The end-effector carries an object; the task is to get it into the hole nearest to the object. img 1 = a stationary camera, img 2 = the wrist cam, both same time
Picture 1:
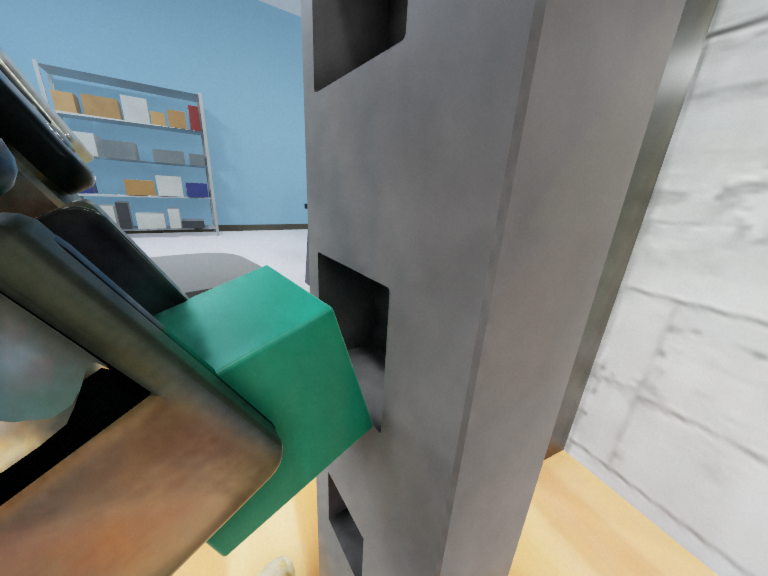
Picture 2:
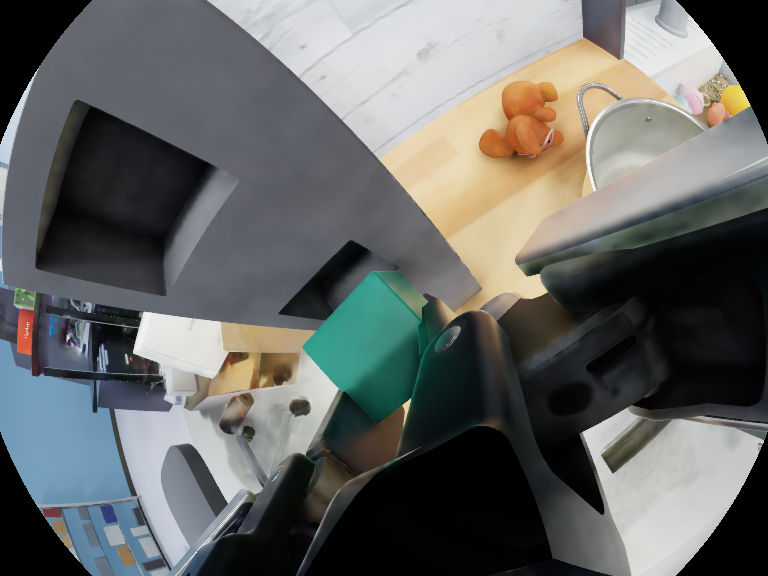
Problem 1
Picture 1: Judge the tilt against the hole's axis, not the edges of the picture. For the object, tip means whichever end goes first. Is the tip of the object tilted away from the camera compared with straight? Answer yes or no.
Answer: no
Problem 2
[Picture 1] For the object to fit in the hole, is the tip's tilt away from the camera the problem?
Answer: No
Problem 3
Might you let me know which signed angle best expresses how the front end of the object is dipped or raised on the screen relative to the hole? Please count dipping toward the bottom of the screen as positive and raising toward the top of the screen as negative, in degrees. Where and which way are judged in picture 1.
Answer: -18°
